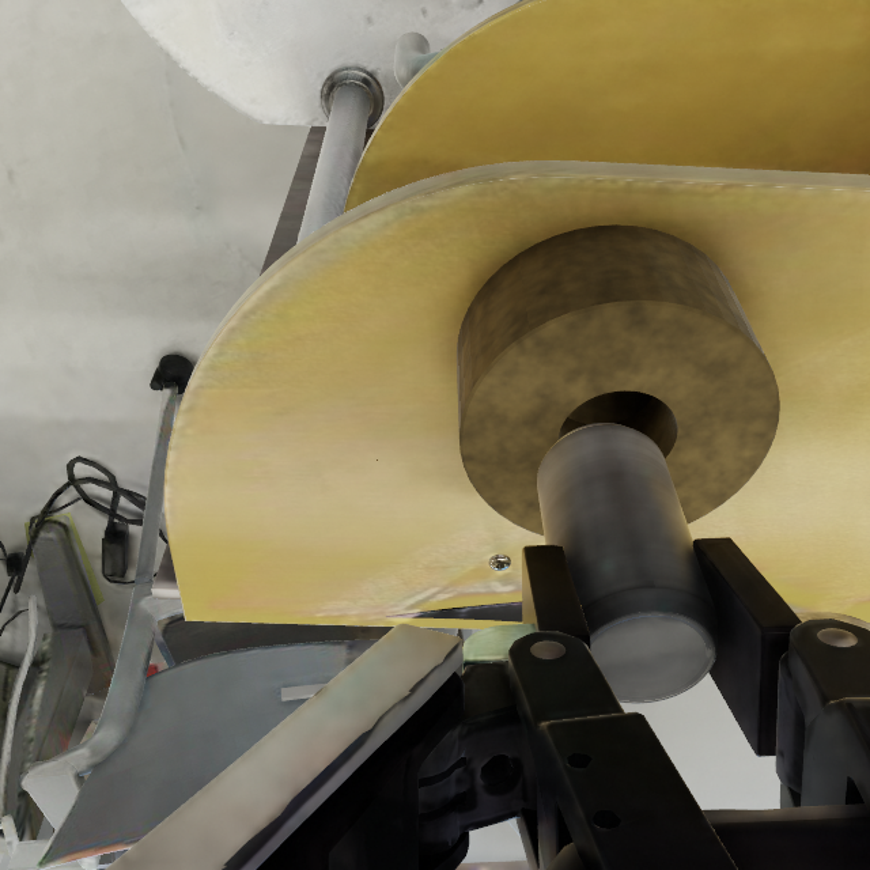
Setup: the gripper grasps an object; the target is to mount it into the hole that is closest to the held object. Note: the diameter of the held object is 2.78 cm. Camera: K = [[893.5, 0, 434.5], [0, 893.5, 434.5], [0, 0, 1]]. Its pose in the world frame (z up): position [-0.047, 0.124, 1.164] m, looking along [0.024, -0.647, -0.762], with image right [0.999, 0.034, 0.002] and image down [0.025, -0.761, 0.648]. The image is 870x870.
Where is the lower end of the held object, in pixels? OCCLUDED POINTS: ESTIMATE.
[598, 466]
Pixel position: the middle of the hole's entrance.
[617, 437]
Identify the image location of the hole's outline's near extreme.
[607, 392]
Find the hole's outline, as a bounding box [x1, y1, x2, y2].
[558, 391, 677, 480]
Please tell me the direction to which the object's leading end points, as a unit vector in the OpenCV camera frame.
[0.00, -0.58, 0.81]
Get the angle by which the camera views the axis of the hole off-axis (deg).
42
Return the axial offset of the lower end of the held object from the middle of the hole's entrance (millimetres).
20
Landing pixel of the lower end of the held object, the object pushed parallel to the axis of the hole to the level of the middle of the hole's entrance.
[586, 410]
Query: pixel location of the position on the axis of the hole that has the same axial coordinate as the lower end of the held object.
[631, 494]
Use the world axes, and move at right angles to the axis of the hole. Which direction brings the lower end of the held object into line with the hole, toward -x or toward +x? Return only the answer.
+x
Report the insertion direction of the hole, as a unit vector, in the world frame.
[0.00, 0.00, -1.00]
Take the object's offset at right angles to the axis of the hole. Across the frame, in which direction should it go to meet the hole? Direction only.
right
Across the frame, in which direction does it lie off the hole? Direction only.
left
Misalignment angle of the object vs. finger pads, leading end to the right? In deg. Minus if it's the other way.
0
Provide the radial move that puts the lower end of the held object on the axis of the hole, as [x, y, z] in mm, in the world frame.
[8.7, -8.3, 0.0]
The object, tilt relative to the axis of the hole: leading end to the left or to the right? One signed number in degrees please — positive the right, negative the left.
-1
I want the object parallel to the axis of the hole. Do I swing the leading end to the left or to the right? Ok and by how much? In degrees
1° right
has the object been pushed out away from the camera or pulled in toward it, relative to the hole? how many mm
pulled in toward the camera, 11 mm
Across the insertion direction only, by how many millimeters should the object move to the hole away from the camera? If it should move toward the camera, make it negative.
+11 mm
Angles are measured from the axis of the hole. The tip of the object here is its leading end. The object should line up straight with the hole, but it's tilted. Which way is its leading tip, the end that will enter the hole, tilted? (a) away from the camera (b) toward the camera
a
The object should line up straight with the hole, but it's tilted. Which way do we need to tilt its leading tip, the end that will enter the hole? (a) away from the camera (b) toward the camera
b
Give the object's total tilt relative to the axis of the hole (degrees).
5
